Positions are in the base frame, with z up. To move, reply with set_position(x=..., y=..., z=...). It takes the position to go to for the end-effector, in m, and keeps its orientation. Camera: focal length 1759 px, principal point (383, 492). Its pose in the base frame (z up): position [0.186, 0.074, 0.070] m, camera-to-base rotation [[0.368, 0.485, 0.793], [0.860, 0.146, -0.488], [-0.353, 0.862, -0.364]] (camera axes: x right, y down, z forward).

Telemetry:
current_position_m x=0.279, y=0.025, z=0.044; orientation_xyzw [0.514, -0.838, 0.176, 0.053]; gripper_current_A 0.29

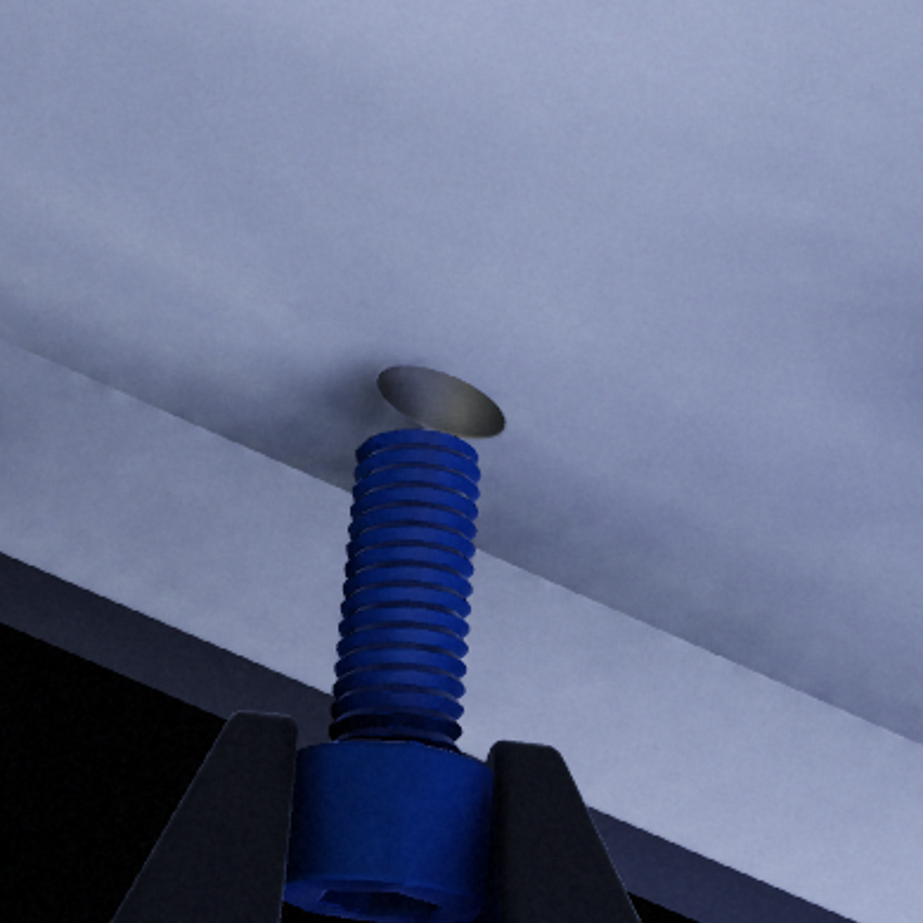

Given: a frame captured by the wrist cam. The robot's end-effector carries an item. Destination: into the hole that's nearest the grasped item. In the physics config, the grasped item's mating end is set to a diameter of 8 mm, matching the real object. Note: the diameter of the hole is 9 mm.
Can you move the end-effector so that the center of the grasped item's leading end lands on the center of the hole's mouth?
set_position(x=0.283, y=0.023, z=0.038)
